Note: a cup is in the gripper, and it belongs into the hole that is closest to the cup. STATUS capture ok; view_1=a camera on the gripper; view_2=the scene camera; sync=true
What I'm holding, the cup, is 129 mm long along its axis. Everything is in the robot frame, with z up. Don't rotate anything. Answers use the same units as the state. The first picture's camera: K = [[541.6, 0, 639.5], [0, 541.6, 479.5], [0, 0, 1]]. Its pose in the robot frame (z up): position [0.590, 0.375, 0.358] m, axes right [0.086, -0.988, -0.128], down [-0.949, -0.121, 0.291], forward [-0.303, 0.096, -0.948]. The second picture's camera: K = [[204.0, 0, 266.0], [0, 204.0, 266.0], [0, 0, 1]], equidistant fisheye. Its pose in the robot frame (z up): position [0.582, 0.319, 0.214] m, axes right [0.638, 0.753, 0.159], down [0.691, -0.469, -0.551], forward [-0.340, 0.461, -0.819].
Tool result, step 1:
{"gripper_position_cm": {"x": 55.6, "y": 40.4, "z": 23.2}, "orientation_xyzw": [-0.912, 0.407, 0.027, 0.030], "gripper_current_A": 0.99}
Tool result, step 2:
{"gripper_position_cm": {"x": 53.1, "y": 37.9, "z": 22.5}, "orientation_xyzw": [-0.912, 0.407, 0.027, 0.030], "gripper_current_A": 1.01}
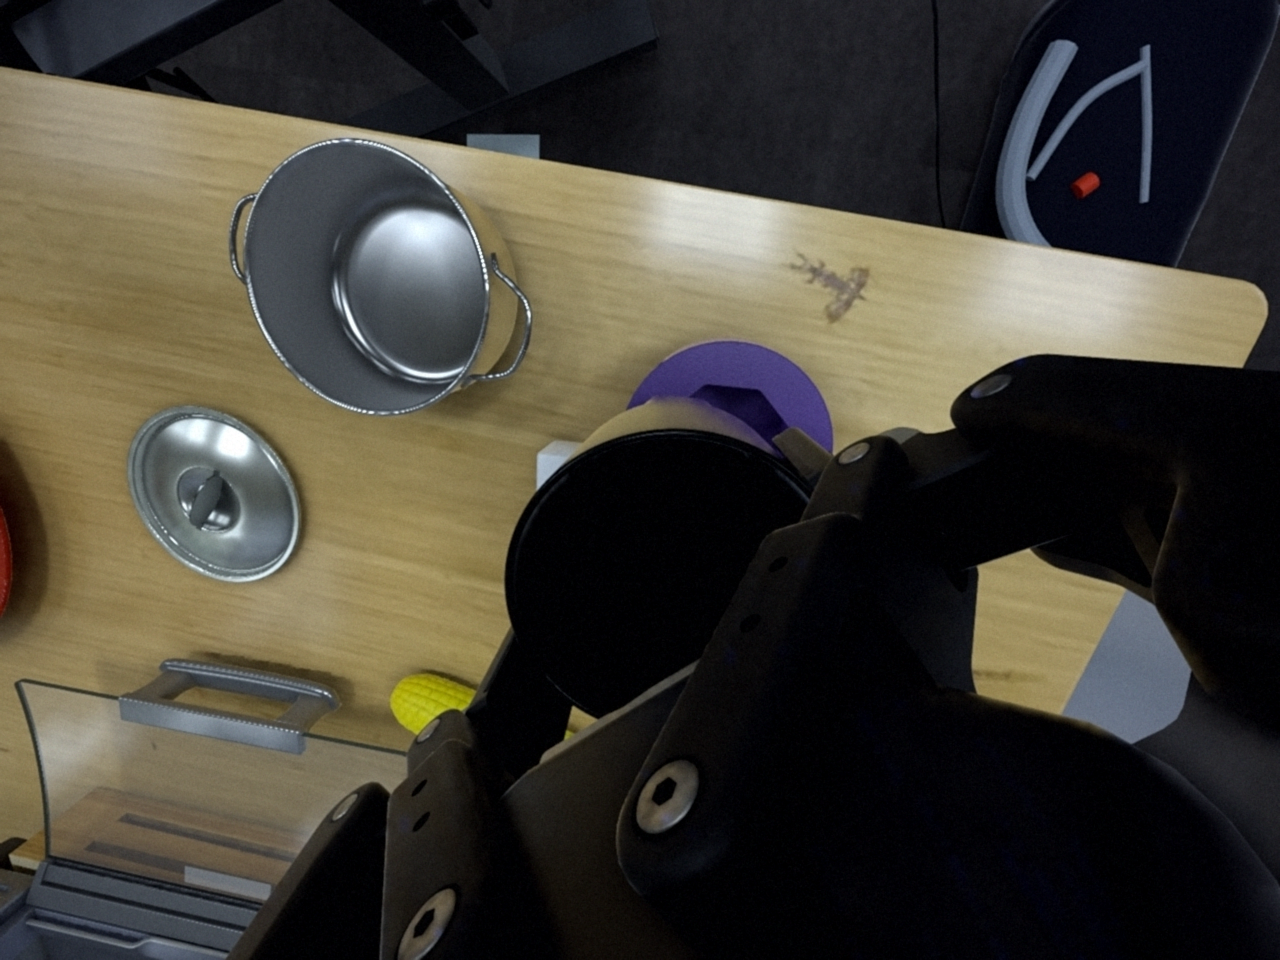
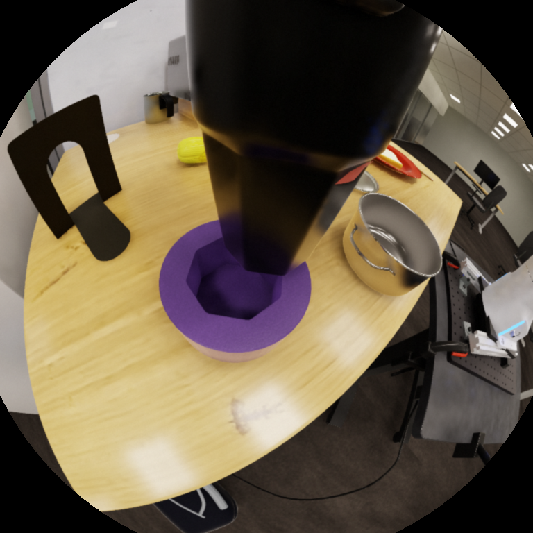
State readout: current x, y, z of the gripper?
{"x": 53.1, "y": 37.9, "z": 22.5}
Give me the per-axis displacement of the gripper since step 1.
{"x": -2.5, "y": -2.5, "z": -0.7}
